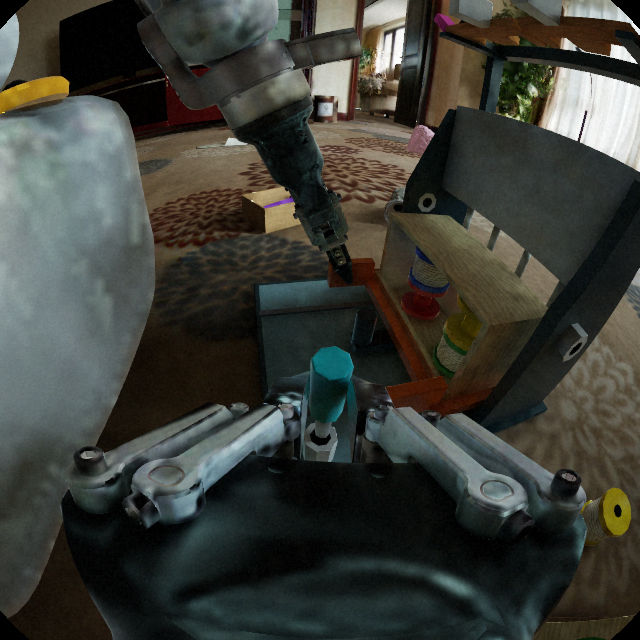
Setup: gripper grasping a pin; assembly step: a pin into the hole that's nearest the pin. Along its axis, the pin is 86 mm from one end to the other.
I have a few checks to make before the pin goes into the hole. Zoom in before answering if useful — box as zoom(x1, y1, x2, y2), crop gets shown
zoom(260, 390, 360, 490)
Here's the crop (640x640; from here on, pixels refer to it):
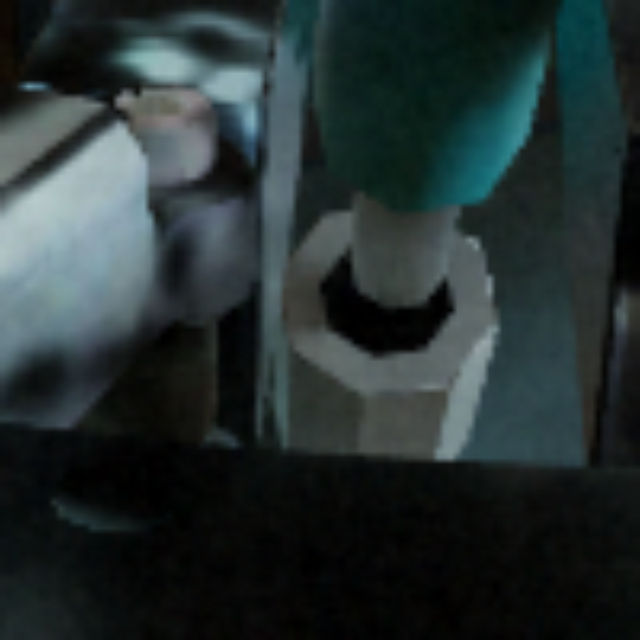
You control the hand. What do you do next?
Tilt the pin's rear end 5° away from the camera, pivoting on its leading end. Then push it straight in.
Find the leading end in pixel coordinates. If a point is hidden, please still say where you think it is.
(394, 286)
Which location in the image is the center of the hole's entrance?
(386, 297)
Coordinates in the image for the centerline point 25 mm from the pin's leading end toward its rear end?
(408, 192)
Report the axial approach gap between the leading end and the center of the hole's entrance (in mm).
2.0
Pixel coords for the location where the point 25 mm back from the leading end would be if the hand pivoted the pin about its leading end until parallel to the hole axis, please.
(410, 171)
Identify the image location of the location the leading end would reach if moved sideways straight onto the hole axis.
(387, 288)
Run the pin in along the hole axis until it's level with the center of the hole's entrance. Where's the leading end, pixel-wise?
(393, 294)
